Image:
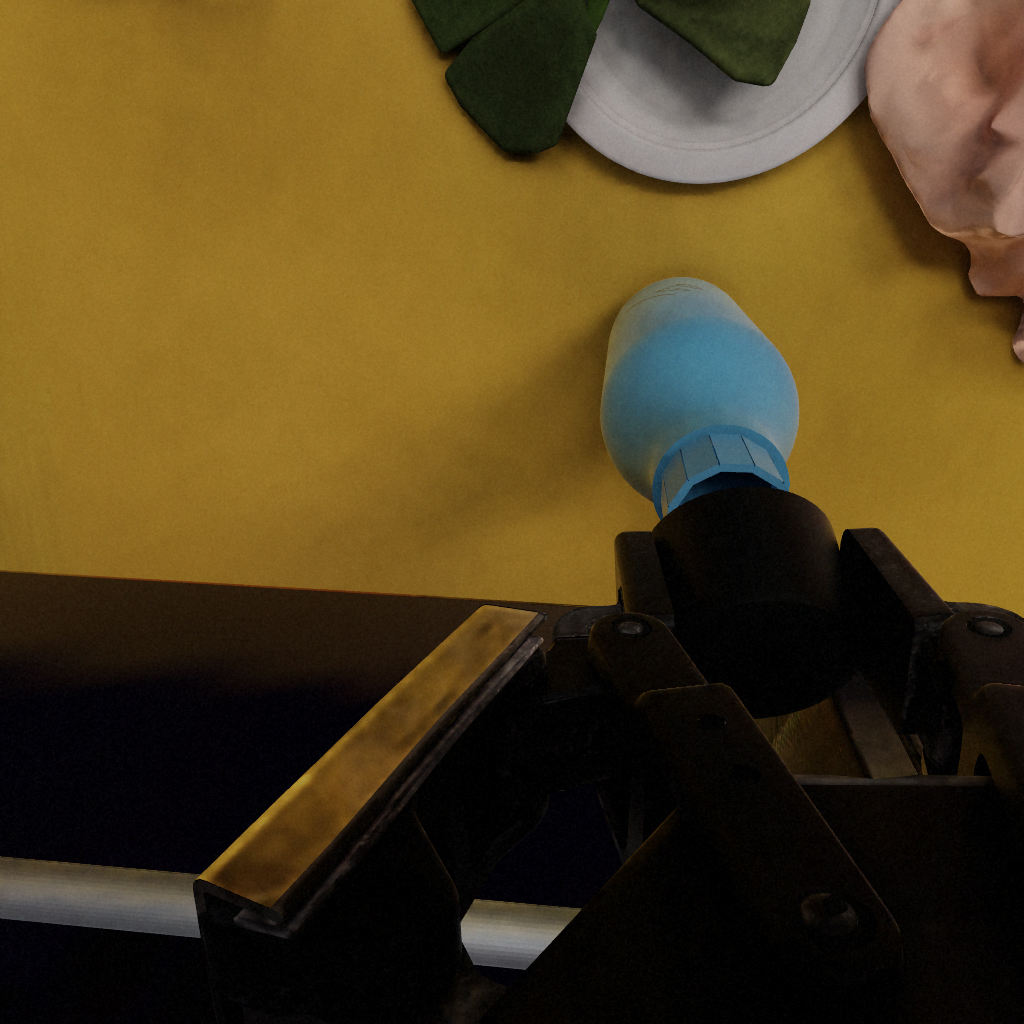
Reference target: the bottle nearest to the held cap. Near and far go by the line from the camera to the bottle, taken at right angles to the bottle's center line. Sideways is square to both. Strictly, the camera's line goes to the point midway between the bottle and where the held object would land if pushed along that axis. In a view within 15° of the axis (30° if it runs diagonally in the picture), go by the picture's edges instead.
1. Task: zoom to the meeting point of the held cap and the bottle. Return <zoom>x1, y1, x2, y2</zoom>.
<zoom>480, 320, 910, 750</zoom>
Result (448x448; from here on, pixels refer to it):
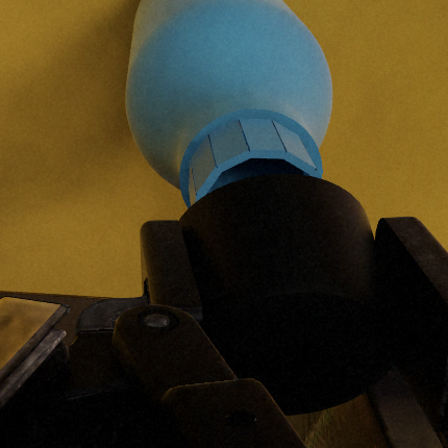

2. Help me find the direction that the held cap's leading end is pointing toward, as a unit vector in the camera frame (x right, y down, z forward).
[0.04, -0.70, 0.71]

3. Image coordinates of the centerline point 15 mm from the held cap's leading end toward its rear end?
(279, 305)

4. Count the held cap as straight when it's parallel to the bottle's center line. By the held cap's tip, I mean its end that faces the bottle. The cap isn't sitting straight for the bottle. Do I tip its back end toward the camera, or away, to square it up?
Toward

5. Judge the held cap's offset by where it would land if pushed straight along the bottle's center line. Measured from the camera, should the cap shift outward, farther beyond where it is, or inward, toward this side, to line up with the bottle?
Outward

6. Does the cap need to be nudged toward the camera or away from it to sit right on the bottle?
Away from it

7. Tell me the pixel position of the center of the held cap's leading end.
(267, 244)

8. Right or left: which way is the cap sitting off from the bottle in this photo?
left

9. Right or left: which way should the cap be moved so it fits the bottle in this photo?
right

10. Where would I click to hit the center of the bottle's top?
(261, 213)

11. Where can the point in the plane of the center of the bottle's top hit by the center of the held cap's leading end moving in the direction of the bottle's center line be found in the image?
(245, 175)

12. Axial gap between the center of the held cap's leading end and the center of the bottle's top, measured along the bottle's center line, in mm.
38.3 mm

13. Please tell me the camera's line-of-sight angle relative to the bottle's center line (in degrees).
24

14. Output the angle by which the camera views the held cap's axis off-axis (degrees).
48

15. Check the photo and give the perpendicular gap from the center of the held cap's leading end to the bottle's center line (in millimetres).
10.3
